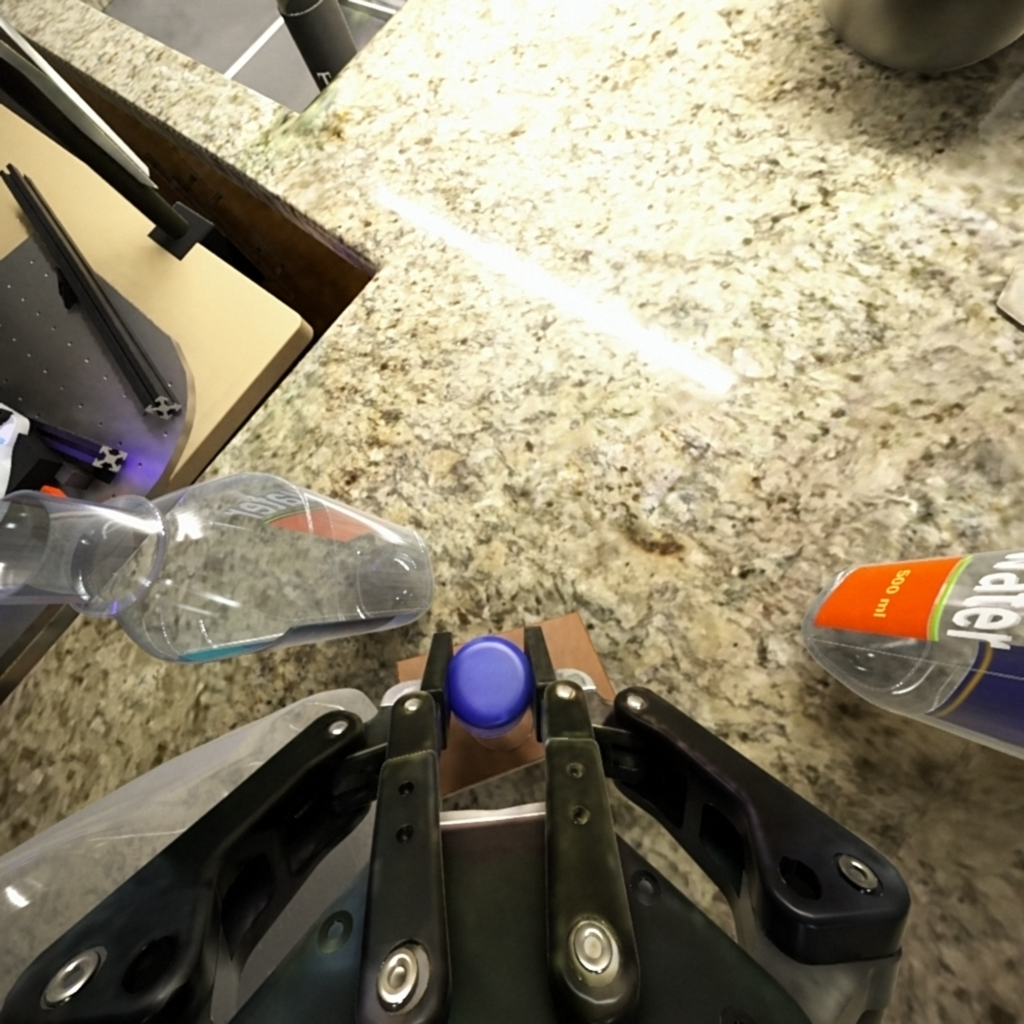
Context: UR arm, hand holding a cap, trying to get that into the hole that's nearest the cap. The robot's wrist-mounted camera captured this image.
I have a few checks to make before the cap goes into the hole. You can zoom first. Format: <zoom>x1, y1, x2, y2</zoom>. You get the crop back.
<zoom>360, 610, 560, 810</zoom>
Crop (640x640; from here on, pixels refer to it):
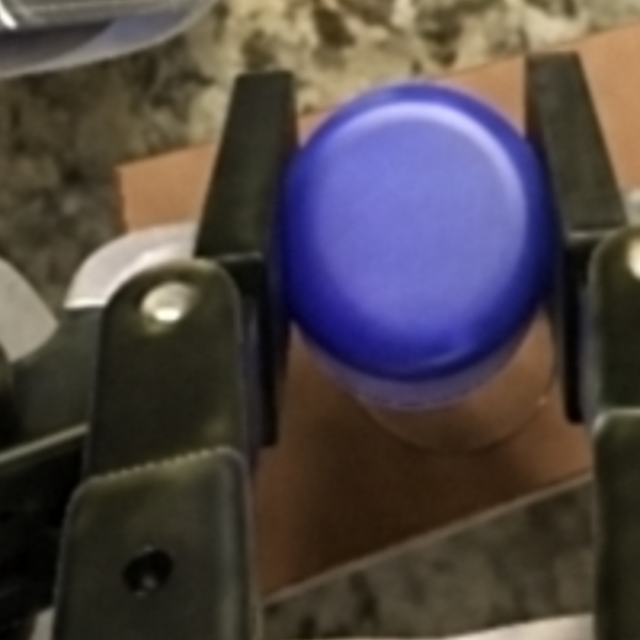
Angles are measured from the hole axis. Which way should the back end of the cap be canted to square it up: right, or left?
It should be canted right.
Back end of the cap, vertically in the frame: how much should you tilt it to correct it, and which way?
3°, up
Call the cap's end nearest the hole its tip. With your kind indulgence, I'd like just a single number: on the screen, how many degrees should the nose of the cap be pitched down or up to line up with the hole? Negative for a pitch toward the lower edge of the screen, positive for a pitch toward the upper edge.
-3°
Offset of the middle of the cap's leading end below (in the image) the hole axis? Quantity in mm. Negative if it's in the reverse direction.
+1
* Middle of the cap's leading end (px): x=416, y=260
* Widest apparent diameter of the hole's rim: 255 px
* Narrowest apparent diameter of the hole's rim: 229 px
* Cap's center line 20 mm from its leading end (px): x=414, y=220
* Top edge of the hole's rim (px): x=454, y=195
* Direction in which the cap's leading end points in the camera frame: [-0.04, 0.60, 0.80]
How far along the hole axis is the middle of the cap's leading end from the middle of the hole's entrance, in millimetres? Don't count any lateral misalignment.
Unclear when looking along the axis: roughly 20 to 40 mm. A side view would settle it.
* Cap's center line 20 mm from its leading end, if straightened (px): x=424, y=210
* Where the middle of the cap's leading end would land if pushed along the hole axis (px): x=406, y=320
